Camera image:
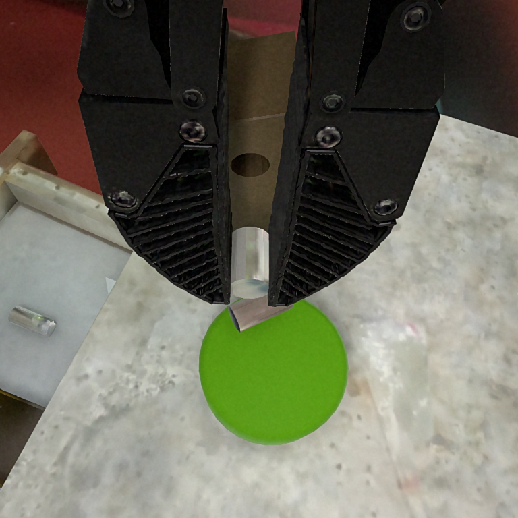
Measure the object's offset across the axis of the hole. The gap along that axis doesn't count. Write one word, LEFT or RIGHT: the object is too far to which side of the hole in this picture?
LEFT
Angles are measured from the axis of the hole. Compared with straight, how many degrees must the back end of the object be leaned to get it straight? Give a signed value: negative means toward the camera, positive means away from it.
+7°
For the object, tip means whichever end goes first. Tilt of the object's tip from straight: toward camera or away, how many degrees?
Away, 7°
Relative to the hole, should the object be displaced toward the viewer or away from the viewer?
Toward the viewer
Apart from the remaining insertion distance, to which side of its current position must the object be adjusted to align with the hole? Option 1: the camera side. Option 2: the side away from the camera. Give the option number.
1
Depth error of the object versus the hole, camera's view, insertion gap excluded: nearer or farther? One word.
farther
